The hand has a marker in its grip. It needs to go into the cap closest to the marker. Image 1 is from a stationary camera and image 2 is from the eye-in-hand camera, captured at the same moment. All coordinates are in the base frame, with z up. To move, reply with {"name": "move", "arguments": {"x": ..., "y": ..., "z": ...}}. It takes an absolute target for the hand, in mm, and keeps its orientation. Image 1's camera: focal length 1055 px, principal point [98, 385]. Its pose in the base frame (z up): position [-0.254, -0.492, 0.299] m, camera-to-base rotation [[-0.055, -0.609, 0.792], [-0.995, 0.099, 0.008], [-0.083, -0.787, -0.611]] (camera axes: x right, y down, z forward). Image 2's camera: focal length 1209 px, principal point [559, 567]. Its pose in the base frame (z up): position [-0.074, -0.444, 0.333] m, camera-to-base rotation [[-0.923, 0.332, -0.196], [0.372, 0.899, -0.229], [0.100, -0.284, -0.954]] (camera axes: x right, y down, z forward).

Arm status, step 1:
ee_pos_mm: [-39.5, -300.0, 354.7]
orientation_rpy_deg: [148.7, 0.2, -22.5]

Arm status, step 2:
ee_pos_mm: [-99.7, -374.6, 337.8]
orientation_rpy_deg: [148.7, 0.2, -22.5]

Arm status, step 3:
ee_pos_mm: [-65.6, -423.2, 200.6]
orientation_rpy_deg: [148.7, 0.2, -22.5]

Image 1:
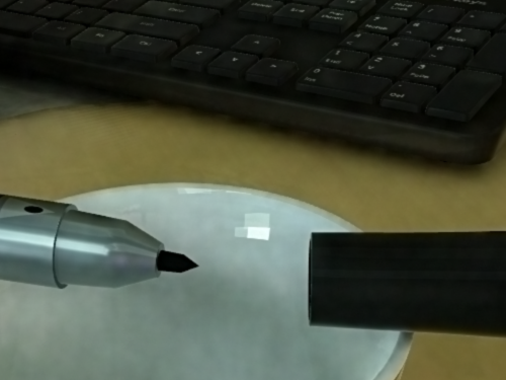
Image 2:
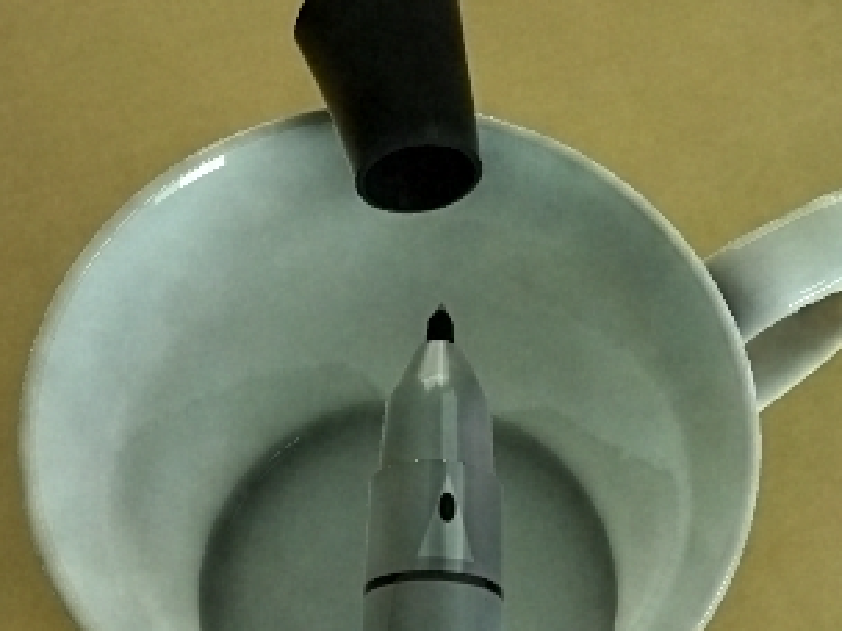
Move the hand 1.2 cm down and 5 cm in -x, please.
{"name": "move", "arguments": {"x": -115.6, "y": -423.2, "z": 188.6}}
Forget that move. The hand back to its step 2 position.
{"name": "move", "arguments": {"x": -99.7, "y": -374.6, "z": 337.8}}
